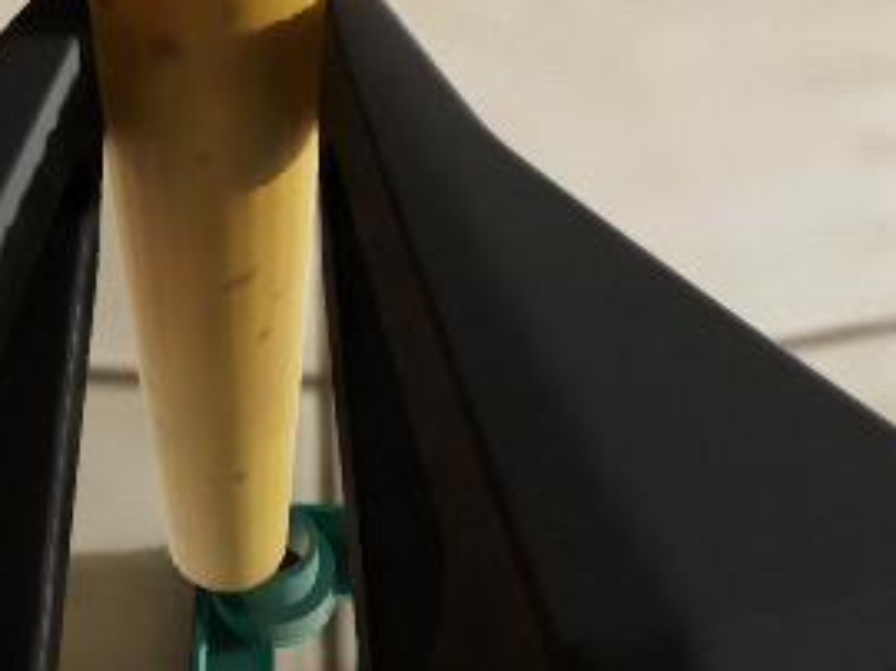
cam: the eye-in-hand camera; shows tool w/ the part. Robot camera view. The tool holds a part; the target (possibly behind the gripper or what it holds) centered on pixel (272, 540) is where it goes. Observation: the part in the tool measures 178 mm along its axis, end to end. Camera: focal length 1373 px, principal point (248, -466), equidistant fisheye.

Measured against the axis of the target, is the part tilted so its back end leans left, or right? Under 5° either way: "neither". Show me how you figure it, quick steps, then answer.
Bottom at (227, 540)
50 mm back along its center line: (223, 445)
If it were straight, that would be at (218, 455)
The difference has a component of 4.8 px right
At about 7.28 px/mm, that's 4.8 / 7.28 = 0.7 mm
Its back end leans asin(0.7 / 50) = 1° that way, so its bottom points left
Final answer: neither
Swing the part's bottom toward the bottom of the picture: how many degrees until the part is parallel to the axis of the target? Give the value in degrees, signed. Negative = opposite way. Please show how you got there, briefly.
Bottom at (227, 540)
50 mm back along its center line: (223, 445)
If it were straight, that would be at (218, 455)
The difference has a component of 9.9 px toward the top of the picture
At about 6.43 px/mm, that's 9.9 / 6.43 = 1.5 mm
Its back end leans asin(1.5 / 50) = 2° that way, so its bottom points toward the bottom of the picture
Final answer: -2
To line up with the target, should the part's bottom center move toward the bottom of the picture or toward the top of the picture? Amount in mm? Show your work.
Bottom at (227, 540), target at (272, 540)
Gap along the axis ≈ 2.5 mm
Pushed straight on, it lands at (227, 543)
Its miss has a component of 2.5 px toward the bottom of the picture
Scale that way ≈ 5.25 px/mm
Offset = 2.5 / 5.25 = 0.5 mm
Final answer: Up, 0.5 mm
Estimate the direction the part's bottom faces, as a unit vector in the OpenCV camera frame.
[0.00, 0.85, 0.53]
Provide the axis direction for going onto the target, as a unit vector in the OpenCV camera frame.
[0.01, 0.83, 0.55]
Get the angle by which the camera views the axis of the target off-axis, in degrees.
14°
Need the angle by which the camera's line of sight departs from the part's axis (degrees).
16°
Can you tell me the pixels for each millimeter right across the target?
5.9
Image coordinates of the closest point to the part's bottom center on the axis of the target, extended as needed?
(272, 537)
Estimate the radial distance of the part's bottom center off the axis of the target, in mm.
7.5 mm
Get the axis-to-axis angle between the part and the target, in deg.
2°
